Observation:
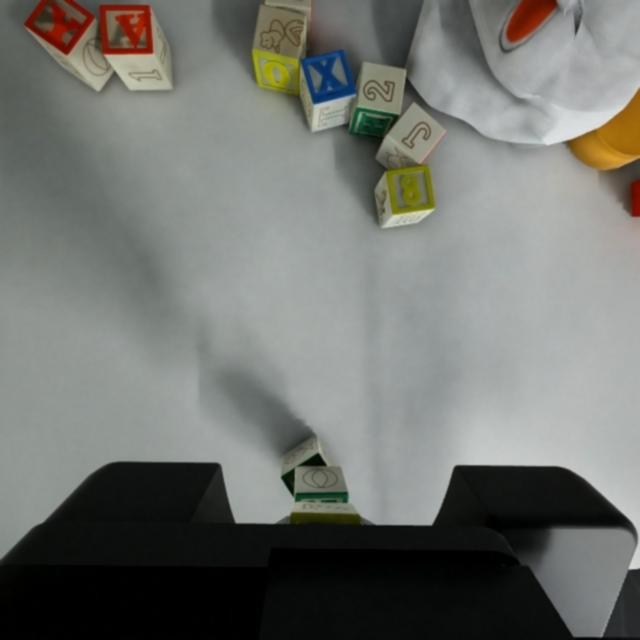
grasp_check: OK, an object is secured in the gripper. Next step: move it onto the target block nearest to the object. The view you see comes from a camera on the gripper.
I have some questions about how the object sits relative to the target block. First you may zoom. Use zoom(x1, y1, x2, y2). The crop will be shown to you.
zoom(220, 430, 380, 590)
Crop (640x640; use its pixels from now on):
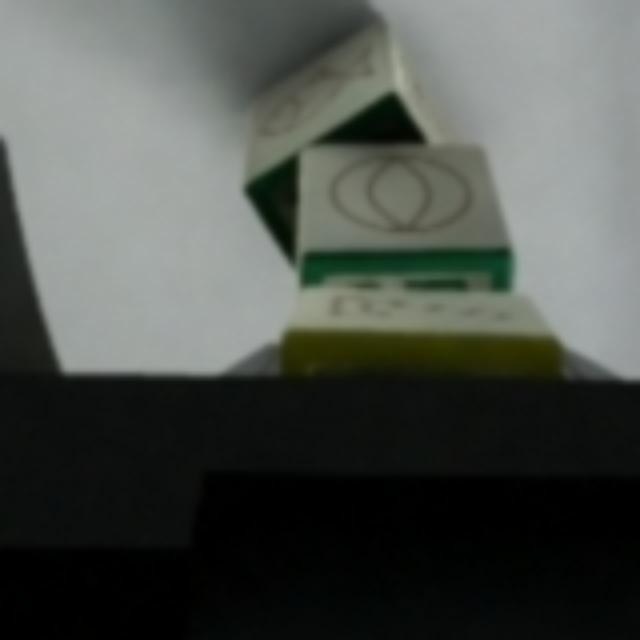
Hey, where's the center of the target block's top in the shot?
(405, 358)
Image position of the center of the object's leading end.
(412, 430)
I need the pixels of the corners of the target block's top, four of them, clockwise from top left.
(298, 252), (517, 249), (510, 462), (292, 468)
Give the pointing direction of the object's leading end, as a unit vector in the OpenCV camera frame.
[-0.01, 0.40, 0.91]
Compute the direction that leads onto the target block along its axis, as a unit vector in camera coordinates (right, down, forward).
[-0.07, -0.02, 1.00]
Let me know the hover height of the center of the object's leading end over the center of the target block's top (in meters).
0.019 m
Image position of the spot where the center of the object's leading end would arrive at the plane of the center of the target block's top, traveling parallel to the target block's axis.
(401, 329)
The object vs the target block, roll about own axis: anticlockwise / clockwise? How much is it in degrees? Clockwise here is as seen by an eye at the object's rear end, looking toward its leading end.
Clockwise, 1 deg
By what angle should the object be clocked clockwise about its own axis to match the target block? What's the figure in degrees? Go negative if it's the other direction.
-1
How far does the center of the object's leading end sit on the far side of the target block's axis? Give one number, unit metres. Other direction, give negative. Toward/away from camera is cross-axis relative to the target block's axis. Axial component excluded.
-0.004
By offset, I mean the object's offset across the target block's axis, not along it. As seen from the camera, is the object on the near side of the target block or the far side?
near
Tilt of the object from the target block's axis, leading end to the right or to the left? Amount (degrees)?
Right, 1 deg
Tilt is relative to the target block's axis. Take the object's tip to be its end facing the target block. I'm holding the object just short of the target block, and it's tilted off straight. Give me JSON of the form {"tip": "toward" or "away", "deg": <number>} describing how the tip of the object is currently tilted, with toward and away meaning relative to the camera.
{"tip": "away", "deg": 25}
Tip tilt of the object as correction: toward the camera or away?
As correction, the tip should be tilted 25° toward the camera.
